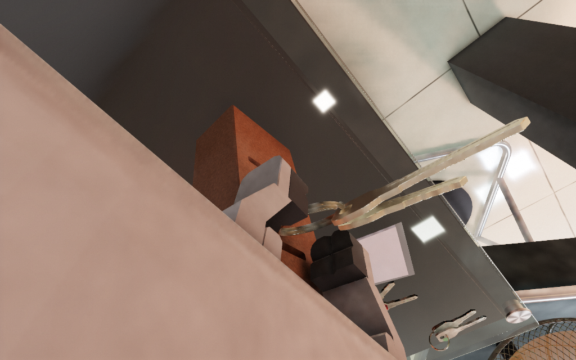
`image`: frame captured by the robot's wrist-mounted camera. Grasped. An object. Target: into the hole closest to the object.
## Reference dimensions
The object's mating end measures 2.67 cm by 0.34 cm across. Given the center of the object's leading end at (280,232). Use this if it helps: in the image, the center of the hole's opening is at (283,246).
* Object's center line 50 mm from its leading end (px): (409,174)
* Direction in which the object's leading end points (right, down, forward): [-0.82, 0.43, 0.39]
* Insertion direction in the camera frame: [-0.73, 0.57, 0.36]
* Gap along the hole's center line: 2 mm

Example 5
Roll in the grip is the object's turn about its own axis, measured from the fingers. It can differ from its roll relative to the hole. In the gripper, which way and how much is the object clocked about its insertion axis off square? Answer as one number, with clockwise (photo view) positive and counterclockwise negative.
-34°

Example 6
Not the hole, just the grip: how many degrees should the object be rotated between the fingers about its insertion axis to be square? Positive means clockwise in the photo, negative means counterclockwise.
34°

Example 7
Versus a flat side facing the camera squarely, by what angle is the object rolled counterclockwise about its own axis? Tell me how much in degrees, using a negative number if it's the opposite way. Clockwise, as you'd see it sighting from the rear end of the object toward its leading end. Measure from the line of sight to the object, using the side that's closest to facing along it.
-16

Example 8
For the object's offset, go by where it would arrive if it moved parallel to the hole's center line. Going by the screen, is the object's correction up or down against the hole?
The correction is down on the screen.

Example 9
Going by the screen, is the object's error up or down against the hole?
The error is up on the screen.

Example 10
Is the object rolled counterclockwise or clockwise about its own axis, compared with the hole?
Counterclockwise

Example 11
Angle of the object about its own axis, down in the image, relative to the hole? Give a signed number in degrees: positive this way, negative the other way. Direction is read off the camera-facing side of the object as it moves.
21

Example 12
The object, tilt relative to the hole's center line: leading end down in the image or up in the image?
Up
